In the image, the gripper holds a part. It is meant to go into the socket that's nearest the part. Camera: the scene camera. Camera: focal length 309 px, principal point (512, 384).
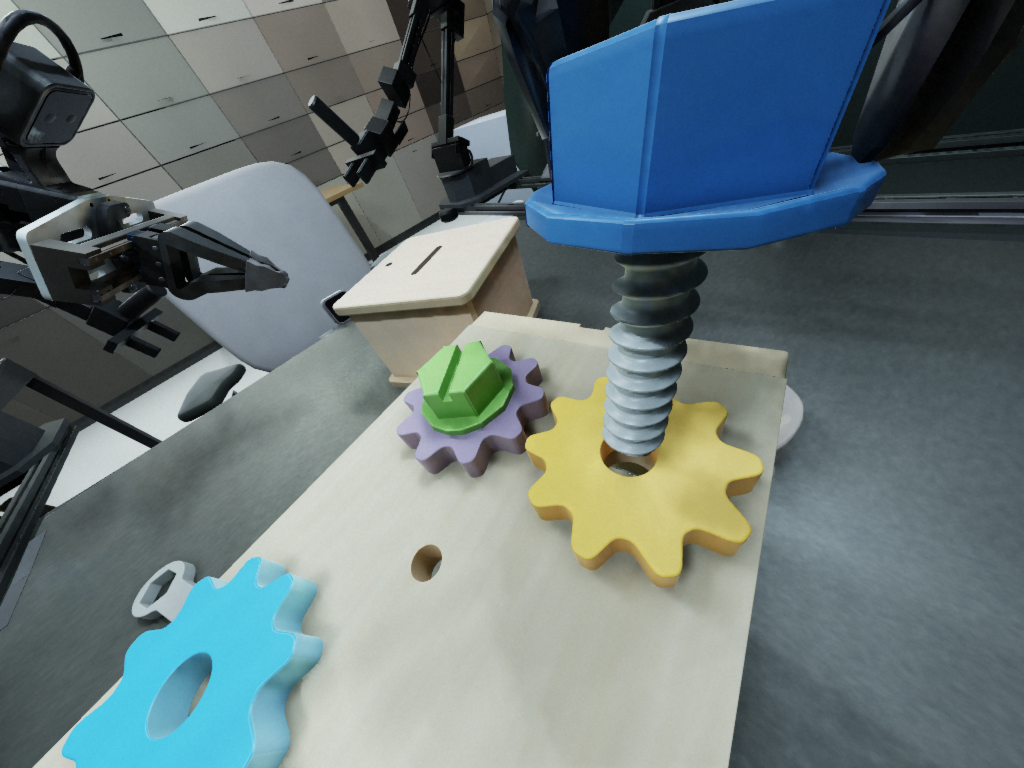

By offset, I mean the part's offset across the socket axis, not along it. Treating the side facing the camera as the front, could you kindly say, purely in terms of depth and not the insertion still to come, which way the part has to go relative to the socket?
Toward the back
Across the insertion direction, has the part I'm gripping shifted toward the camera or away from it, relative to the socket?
It has shifted toward the camera.
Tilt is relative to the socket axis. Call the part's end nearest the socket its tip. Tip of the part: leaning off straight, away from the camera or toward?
Toward
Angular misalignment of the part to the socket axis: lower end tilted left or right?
left
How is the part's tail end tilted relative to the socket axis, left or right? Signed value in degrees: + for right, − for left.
6
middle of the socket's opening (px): (627, 451)
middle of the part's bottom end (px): (629, 438)
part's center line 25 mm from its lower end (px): (645, 336)
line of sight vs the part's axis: 41°
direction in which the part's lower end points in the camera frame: [0.14, 0.76, 0.64]
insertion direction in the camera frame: [0.28, 0.68, 0.68]
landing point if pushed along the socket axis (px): (630, 468)
